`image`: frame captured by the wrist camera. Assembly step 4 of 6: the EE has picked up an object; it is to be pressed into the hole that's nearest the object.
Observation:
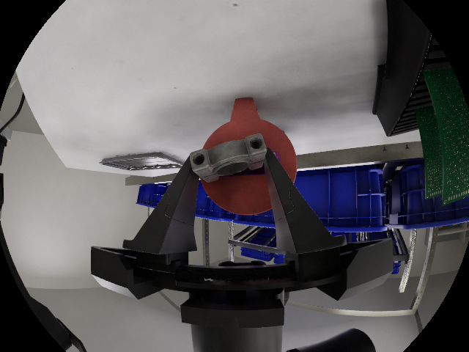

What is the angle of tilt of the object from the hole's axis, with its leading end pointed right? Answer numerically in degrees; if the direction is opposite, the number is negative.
-5.7
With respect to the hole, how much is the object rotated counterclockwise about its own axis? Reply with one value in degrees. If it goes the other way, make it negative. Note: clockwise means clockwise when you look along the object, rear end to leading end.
14.9
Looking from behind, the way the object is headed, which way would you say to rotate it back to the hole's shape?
Clockwise.
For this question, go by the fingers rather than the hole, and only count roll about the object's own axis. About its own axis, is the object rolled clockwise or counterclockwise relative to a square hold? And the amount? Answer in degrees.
12.8° counterclockwise
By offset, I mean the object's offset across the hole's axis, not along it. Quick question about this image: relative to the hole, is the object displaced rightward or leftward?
It's displaced leftward.
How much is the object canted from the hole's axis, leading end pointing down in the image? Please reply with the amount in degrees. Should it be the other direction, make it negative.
6.1
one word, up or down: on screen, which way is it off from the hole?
down
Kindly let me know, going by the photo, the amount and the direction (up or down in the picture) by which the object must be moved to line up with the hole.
Up, 3.7 mm
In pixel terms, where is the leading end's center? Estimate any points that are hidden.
(232, 168)
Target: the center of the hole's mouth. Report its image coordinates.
(246, 163)
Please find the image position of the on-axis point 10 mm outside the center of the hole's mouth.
(245, 161)
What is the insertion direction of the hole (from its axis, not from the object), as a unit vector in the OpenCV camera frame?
[0.18, 0.12, 0.98]
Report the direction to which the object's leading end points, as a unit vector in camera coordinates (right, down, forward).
[0.08, 0.22, 0.97]
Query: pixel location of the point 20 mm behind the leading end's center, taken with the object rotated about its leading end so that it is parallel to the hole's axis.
(227, 163)
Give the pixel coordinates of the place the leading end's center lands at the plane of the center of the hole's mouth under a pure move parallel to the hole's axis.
(233, 168)
